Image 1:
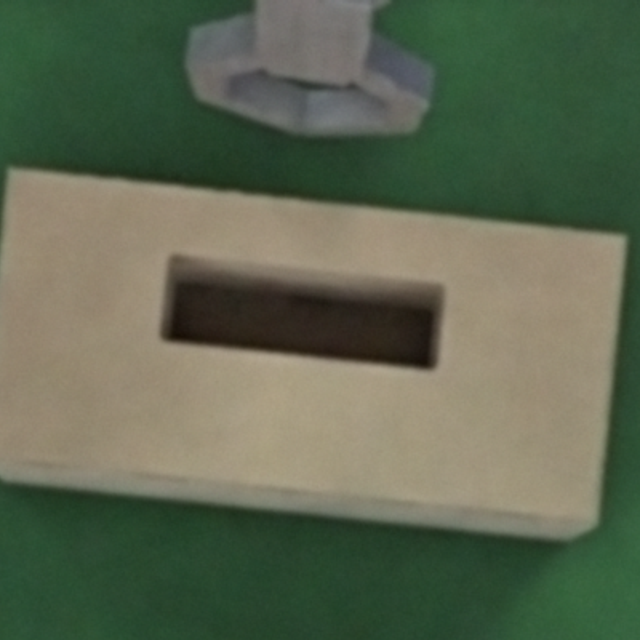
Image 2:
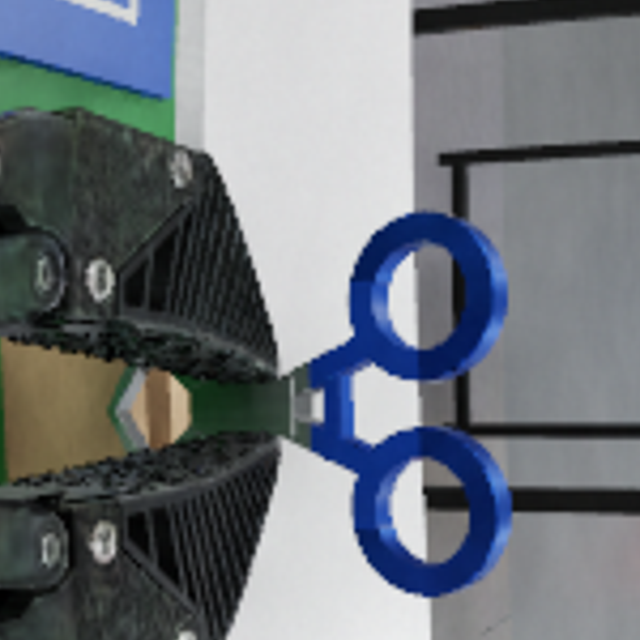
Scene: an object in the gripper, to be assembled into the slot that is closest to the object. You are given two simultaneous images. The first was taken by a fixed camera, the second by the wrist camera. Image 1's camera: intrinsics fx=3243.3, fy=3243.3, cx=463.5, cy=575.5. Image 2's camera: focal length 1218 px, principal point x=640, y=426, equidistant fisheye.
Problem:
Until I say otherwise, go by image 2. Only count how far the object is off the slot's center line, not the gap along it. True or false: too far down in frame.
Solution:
True
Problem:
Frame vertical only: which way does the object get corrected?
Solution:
Toward the top
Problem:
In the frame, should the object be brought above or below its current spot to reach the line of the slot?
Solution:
Above
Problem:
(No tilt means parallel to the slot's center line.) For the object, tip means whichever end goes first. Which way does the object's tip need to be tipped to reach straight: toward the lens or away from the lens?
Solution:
Toward the lens, by 6°.
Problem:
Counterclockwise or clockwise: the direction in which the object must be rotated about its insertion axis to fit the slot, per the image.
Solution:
counterclockwise
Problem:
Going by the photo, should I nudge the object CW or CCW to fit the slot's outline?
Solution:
Nudge it 3° CCW.
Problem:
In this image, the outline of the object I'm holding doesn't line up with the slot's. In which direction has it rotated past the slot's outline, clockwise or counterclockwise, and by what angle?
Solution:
Clockwise, 3°.
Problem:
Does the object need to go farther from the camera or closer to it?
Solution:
Farther from the camera, by 19 mm.
